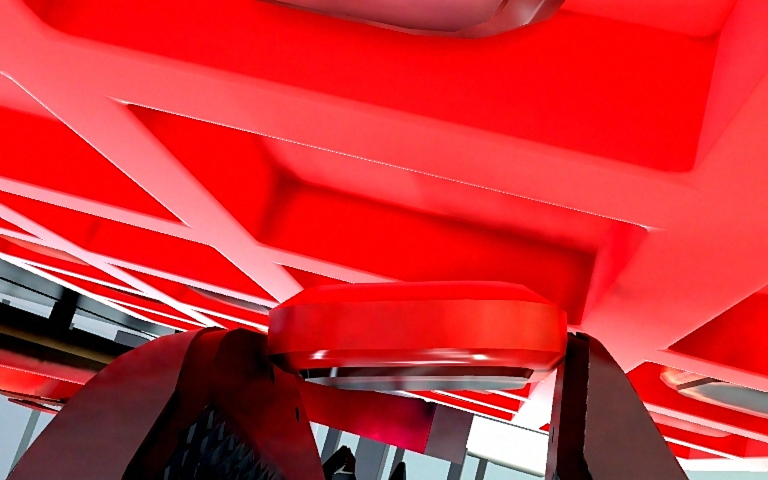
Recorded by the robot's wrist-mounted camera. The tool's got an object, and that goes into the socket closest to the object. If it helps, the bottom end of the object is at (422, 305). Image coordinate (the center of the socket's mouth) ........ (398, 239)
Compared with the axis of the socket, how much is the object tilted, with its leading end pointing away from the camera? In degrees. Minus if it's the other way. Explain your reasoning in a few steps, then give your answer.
If it were straight, the object would be seen about 80° from end-on
It's seen about 81° from end-on
Its back end leans 81 - 80 = 1° away from the camera, so its leading end points towards the camera
Final answer: -1
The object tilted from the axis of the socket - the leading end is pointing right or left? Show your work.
Leading end at (422, 305)
10 mm back along its center line: (423, 388)
If it were straight, that would be at (400, 385)
The difference has a component of 22.7 px right
At about 8.4 px/mm, that's 22.7 / 8.4 = 2.7 mm
Its back end leans asin(2.7 / 10) = 16° that way, so its leading end points left
Final answer: left
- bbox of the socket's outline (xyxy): [119, 103, 662, 328]
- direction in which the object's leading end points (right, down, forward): [0.00, -0.97, 0.23]
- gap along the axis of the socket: 7.1 mm
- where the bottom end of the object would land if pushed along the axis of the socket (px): (437, 251)
